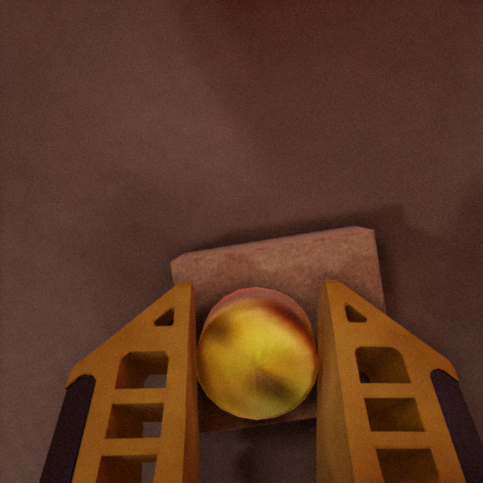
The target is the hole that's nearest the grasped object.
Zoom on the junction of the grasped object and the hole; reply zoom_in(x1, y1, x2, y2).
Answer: zoom_in(140, 240, 340, 440)
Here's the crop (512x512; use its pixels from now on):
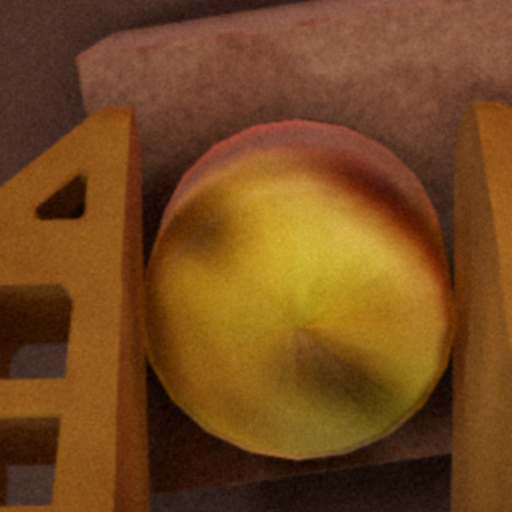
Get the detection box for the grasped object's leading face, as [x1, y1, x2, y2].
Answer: [161, 121, 441, 380]
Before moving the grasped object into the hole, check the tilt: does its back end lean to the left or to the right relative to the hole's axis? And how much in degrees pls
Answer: left, 1°
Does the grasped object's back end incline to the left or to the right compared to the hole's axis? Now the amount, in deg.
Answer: left, 1°
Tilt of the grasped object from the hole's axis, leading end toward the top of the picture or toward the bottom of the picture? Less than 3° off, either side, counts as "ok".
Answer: up
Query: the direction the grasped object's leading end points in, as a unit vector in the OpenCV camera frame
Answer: [0.05, -0.23, 0.97]
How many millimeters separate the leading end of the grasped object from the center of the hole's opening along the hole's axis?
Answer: 10.4 mm
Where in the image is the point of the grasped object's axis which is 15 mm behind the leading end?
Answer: [297, 318]
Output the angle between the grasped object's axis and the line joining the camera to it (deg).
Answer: 25°
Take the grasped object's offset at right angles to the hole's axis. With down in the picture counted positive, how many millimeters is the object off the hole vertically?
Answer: -2.7 mm
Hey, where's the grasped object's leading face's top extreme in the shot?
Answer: [299, 119]
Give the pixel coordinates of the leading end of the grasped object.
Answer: [300, 254]
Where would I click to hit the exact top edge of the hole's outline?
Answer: [302, 117]
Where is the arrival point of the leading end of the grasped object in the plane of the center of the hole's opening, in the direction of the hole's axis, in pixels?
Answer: [300, 230]
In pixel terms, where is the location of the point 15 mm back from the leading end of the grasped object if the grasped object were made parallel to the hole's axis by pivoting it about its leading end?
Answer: [299, 295]
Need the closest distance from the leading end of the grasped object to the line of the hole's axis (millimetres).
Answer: 2.7 mm
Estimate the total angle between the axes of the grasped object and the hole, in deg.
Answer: 9°
